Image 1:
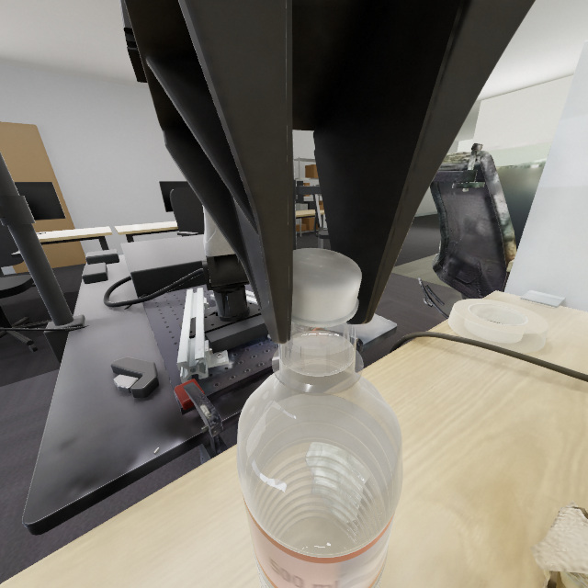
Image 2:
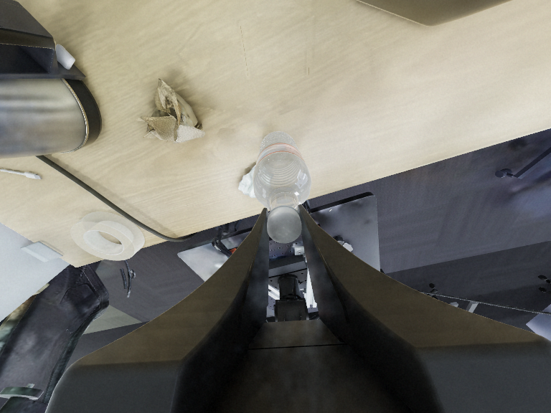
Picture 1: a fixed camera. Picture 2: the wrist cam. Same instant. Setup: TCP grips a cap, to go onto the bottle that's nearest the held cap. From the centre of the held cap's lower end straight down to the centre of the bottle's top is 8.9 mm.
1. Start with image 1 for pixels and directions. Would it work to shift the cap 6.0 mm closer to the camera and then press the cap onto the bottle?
Not yet. Swing the cap's back end 6.5° left and 12.8° farther from the camera, pivoting on its leading end. Then make that move, and slide it straight on.
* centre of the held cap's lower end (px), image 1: (314,297)
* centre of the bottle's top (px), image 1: (316,330)
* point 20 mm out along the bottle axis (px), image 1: (316,271)
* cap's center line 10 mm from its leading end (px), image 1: (317,271)
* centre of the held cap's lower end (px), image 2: (283,221)
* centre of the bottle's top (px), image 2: (284,209)
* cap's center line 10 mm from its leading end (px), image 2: (284,227)
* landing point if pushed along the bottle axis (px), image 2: (283,215)
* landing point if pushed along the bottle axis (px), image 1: (314,321)
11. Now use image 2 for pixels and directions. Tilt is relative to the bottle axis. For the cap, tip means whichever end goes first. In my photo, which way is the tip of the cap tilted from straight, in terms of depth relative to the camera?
Away from the camera
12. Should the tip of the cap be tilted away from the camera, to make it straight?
No
